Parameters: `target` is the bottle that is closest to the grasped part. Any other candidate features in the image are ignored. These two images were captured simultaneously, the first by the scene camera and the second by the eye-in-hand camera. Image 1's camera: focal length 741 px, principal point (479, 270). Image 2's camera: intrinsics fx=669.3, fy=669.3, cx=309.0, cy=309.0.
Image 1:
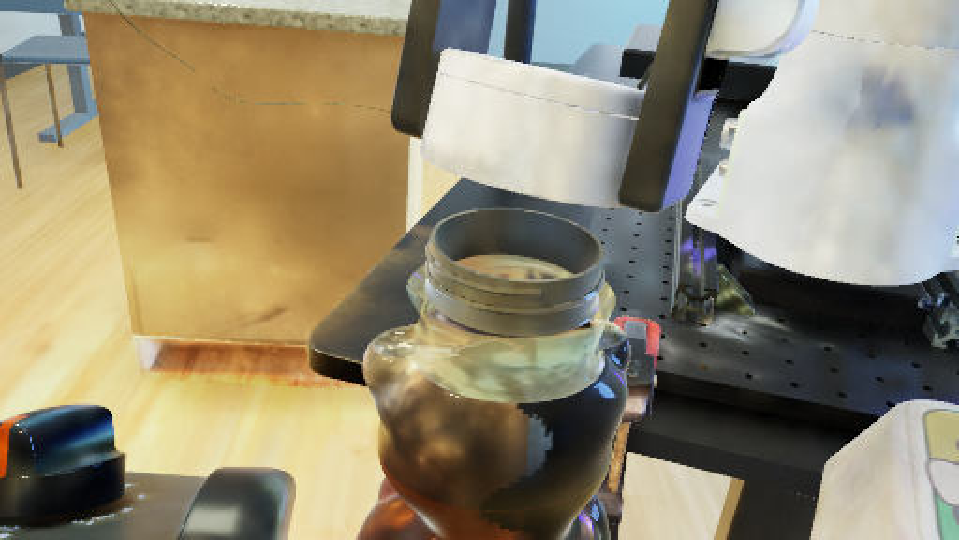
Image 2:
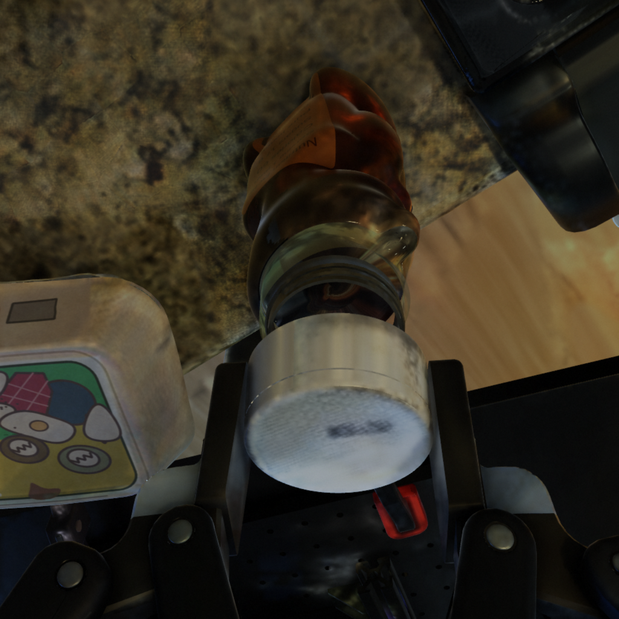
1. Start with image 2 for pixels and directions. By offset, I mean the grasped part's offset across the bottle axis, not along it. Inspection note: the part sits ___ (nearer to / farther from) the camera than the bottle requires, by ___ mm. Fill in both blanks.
Farther from, 1.6 mm
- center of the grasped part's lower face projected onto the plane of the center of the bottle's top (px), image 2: (335, 343)

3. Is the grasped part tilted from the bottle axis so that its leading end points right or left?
right
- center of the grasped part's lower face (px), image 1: (528, 176)

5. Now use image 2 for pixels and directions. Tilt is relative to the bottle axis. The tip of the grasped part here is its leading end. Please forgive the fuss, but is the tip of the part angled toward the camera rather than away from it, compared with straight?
Yes

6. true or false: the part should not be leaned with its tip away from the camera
false
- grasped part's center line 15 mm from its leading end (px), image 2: (338, 429)
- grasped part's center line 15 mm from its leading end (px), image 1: (547, 94)
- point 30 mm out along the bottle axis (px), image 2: (340, 421)
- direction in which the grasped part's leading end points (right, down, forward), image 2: [0.01, -0.70, 0.71]
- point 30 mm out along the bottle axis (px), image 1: (534, 82)
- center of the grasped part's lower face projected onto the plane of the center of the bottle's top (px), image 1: (521, 238)
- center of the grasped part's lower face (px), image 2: (336, 375)
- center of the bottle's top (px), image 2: (335, 337)
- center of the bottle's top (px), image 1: (517, 241)
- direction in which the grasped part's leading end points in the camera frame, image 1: [-0.21, 0.94, 0.28]
